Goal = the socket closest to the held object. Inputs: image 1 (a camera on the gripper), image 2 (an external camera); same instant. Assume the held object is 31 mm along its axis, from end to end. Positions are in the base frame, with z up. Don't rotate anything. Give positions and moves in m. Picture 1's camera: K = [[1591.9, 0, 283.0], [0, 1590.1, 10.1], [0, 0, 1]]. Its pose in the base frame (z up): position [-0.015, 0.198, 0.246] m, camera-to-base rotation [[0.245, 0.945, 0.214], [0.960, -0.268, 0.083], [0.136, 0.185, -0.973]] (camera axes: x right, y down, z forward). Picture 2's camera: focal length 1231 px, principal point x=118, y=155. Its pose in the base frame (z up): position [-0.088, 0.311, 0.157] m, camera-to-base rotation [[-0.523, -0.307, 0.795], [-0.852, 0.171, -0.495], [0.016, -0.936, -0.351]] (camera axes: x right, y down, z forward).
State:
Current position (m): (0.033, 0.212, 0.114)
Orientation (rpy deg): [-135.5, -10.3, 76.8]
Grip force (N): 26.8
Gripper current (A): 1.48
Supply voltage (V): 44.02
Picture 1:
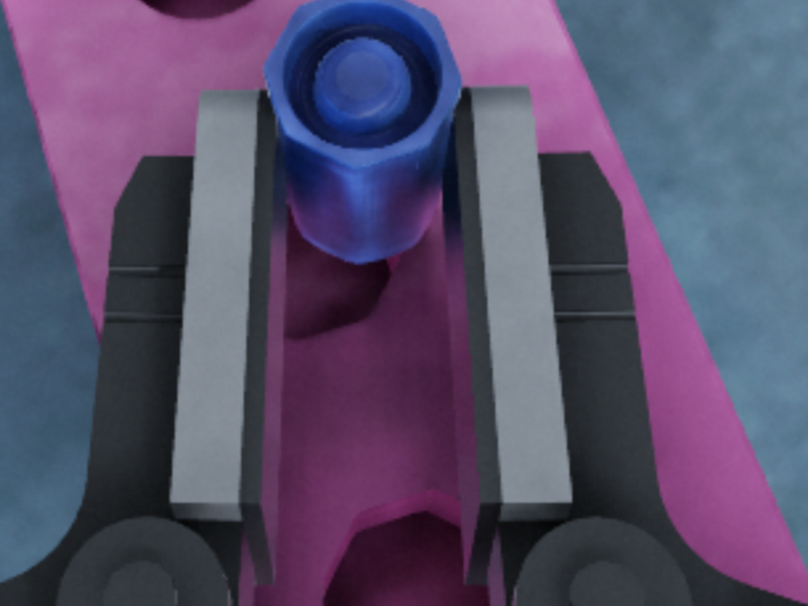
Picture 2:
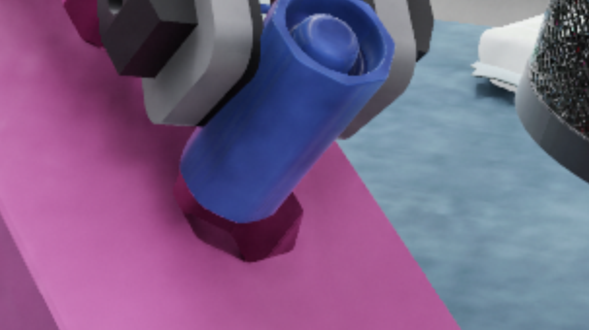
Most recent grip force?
26.8 N
